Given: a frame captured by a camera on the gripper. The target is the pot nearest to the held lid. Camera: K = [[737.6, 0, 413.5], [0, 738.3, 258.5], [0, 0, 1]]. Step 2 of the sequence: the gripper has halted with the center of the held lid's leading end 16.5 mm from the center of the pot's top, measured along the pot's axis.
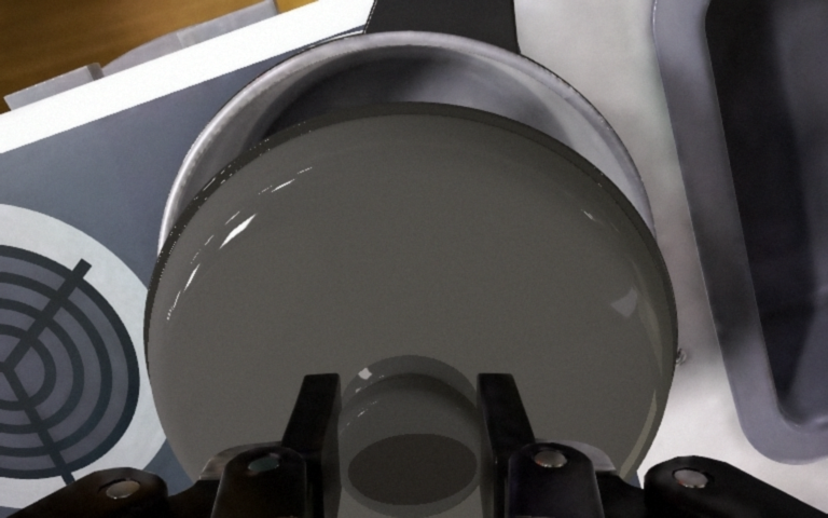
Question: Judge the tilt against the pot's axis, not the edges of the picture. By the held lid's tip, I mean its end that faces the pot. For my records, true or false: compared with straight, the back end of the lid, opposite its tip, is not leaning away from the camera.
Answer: False
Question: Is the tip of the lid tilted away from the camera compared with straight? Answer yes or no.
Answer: no
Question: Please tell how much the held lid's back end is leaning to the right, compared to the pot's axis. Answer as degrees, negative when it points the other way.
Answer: -1
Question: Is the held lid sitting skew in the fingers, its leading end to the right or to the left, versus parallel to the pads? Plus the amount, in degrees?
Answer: 0°
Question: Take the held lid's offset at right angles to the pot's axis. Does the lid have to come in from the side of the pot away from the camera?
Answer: Yes
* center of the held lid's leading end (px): [410, 361]
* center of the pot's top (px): [408, 293]
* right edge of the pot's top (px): [659, 289]
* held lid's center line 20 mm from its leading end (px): [410, 413]
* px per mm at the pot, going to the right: 4.0
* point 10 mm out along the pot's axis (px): [409, 309]
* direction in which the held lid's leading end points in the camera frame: [0.00, -0.41, 0.91]
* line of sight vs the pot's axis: 22°
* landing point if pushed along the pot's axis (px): [410, 331]
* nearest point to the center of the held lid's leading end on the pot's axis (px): [409, 320]
